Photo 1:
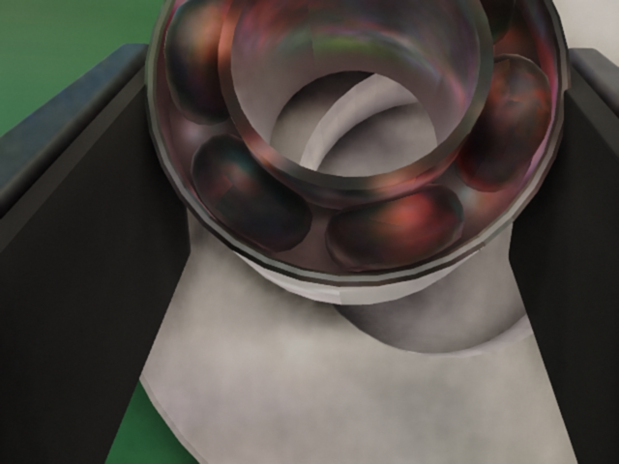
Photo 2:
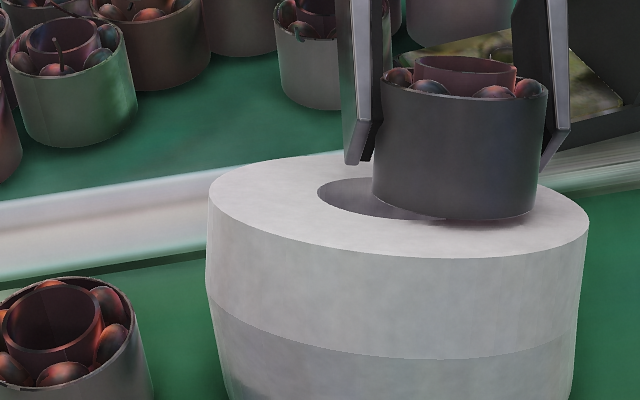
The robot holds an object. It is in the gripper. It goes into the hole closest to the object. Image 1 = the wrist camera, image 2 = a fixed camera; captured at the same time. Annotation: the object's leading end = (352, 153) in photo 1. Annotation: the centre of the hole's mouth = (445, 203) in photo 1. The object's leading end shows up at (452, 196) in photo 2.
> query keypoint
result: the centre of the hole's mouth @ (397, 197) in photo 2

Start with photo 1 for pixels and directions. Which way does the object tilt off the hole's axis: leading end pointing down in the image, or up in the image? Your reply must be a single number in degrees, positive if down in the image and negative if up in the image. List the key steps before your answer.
Leading end at (352, 153)
30 mm back along its center line: (353, 80)
If it were straight, that would be at (353, 85)
The difference has a component of 5.3 px up in the image
At about 8.88 px/mm, that's 5.3 / 8.88 = 0.6 mm
Its back end leans asin(0.6 / 30) = 1° that way, so its leading end points down in the image
Answer: 1
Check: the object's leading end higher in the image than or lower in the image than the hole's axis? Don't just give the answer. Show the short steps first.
Leading end at (352, 153), hole at (445, 203)
Gap along the axis ≈ 2.7 mm
Pushed straight in, it lands at (352, 157)
Its miss has a component of 46.6 px up in the image
Scale that way ≈ 6.47 px/mm
Offset = 46.6 / 6.47 = 7.2 mm
Answer: higher
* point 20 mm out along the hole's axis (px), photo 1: (466, 174)
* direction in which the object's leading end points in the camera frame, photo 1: [0.05, 0.16, 0.99]
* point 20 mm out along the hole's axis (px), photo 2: (403, 127)
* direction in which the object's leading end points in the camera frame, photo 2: [-0.06, 0.96, 0.28]
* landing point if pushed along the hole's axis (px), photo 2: (451, 205)
